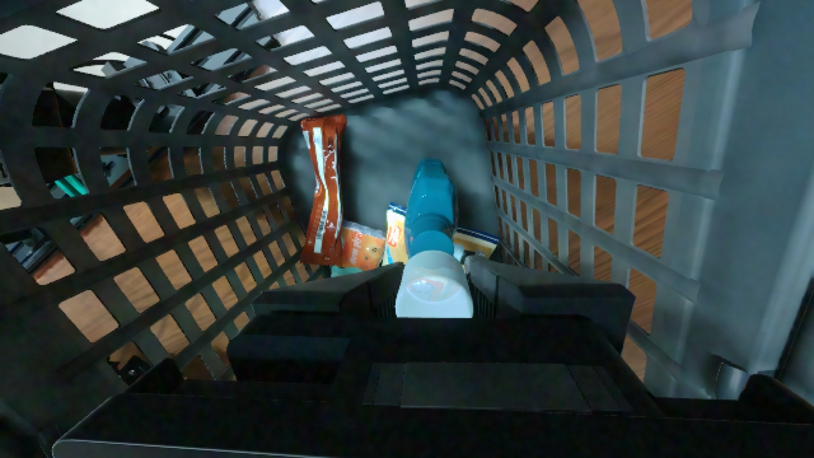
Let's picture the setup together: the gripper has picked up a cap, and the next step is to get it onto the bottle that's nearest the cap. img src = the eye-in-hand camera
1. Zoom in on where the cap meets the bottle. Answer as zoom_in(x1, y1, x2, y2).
zoom_in(390, 180, 530, 320)
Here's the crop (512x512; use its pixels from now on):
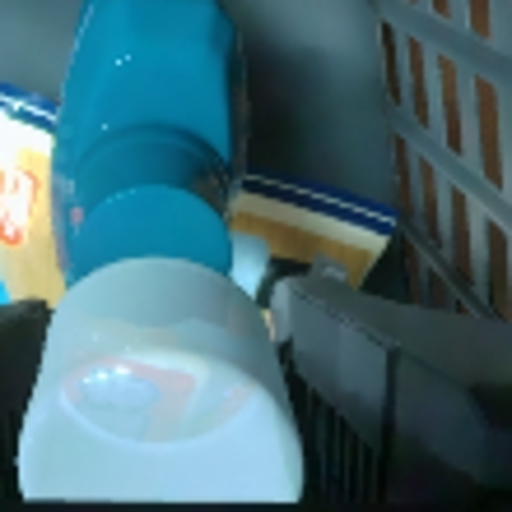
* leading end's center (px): x=156, y=357
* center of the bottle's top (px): x=152, y=261
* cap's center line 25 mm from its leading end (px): x=159, y=471
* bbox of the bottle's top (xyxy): [72, 188, 233, 329]
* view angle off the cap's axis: 32 degrees
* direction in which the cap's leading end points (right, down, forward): [0.08, -0.37, 0.93]
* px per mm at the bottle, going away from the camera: 5.5
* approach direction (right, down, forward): [0.07, -0.37, 0.93]
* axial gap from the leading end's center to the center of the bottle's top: 20.4 mm
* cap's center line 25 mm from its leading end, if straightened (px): x=162, y=472
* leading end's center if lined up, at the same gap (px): x=156, y=326
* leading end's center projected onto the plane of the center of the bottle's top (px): x=152, y=289
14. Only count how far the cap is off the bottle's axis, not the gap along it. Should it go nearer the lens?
Yes
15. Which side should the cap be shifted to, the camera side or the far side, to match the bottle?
The camera side, 5.1 mm.
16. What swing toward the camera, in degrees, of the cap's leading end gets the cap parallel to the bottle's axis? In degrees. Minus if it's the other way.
0
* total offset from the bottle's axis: 5.1 mm
